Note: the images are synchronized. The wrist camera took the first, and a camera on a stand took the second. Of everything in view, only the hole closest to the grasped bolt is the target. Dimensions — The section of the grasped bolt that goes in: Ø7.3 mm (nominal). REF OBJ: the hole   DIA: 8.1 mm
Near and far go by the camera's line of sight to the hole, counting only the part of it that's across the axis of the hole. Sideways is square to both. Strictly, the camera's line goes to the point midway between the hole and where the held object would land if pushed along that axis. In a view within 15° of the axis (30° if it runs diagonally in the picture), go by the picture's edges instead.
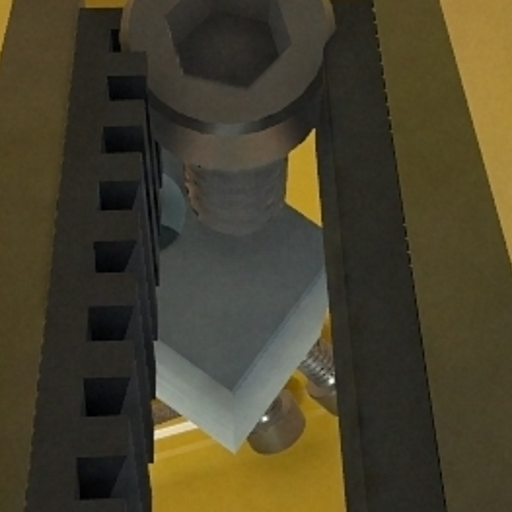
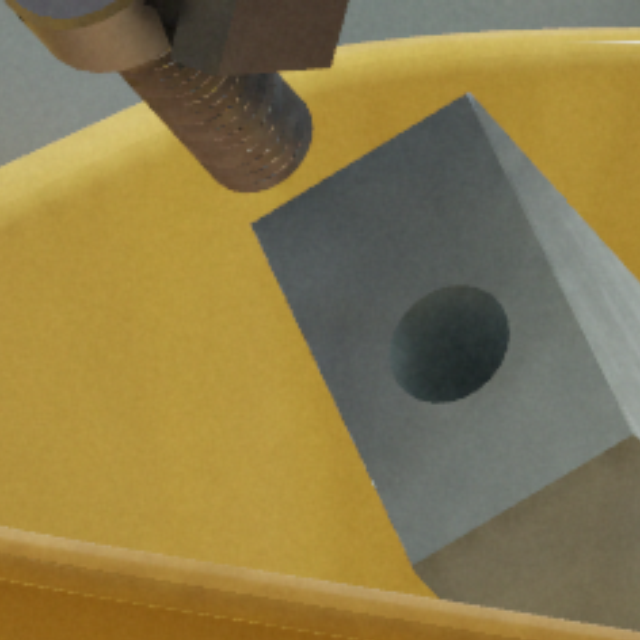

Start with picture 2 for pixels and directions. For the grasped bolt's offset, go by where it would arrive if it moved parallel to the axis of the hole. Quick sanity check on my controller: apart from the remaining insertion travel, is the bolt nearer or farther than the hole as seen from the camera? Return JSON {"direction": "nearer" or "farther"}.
{"direction": "farther"}
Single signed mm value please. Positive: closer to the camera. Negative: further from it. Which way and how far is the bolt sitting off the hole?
-9
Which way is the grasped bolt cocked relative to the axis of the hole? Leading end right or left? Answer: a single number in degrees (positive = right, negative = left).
-1
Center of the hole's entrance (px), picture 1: [138, 211]
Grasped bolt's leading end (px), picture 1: [236, 188]
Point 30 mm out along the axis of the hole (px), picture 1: [106, 78]
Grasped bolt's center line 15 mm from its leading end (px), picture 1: [232, 118]
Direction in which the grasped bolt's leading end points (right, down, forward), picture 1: [-0.03, 0.27, 0.96]
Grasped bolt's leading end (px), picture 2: [261, 143]
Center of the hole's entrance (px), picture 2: [449, 344]
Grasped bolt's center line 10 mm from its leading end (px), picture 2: [199, 73]
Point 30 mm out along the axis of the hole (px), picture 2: [259, 141]
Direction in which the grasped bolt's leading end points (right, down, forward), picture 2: [0.44, 0.38, 0.81]
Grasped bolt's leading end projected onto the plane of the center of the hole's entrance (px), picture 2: [367, 256]
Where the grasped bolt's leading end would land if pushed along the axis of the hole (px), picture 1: [237, 249]
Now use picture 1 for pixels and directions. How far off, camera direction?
5 mm too close to the camera.
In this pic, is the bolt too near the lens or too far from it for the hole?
Too near
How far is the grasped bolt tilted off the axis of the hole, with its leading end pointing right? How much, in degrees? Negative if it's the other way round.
+1
